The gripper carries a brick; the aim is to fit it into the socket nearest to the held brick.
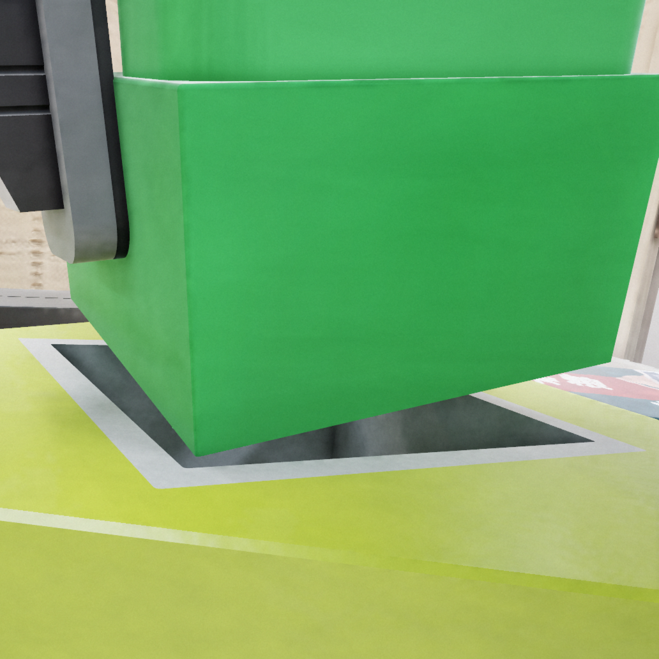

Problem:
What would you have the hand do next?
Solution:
Tilt the brick's rear end 5° right and 12° away from the camera, pivoting on its leading end. Shift the brick 1.1 mm left. Then slide it straight in.

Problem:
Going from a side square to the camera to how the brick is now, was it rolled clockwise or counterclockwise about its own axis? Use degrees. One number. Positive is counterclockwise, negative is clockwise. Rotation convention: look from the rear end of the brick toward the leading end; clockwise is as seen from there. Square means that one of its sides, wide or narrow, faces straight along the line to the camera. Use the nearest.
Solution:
30

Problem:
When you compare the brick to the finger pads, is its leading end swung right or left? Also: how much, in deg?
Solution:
0°

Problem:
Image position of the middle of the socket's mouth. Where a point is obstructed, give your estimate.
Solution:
(294, 387)

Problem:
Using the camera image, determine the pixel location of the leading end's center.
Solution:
(309, 325)

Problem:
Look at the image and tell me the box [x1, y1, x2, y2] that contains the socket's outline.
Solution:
[49, 343, 597, 468]

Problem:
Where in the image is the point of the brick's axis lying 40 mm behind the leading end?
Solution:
(318, 45)

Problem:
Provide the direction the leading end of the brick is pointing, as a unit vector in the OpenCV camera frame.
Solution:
[0.00, 0.90, 0.44]

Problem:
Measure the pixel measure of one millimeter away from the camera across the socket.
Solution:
1.3

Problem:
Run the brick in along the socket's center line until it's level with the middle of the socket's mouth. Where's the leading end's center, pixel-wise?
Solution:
(301, 388)

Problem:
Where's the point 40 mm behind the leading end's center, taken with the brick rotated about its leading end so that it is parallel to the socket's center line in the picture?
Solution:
(345, 54)
